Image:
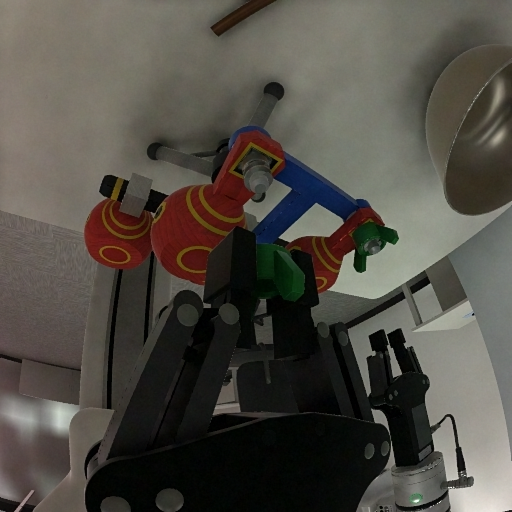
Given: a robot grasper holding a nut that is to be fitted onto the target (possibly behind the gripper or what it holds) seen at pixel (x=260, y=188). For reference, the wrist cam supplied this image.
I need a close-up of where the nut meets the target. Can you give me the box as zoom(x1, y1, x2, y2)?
zoom(160, 160, 370, 370)
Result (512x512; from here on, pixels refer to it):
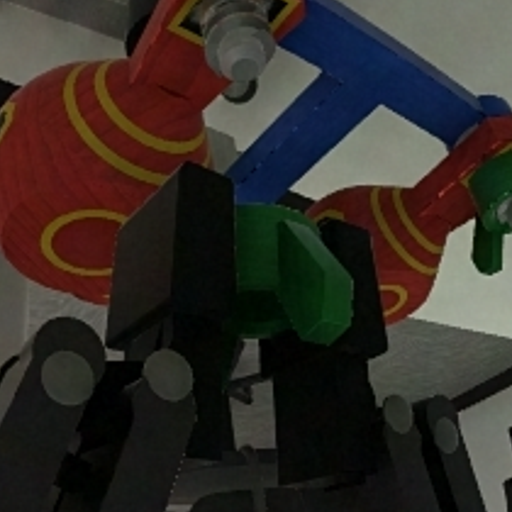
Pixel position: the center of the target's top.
(244, 70)
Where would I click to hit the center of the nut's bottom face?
(252, 237)
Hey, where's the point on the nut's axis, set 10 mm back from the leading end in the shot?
(254, 306)
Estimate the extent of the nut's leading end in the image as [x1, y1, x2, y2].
[184, 200, 320, 268]
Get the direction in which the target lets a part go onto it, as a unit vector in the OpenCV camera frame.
[-0.12, -0.82, 0.56]
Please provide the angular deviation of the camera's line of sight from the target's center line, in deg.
42
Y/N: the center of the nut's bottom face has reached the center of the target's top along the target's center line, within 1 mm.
no
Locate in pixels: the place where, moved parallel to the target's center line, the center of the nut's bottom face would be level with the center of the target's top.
(230, 108)
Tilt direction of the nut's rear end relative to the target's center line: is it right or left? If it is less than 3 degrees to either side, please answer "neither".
left
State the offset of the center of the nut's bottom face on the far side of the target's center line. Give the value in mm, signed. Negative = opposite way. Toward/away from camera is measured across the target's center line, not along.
7
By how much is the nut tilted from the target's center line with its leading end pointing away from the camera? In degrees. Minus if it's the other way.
-4
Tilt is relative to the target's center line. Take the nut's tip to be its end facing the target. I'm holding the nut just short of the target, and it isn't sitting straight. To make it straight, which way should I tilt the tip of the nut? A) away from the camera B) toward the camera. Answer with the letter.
A
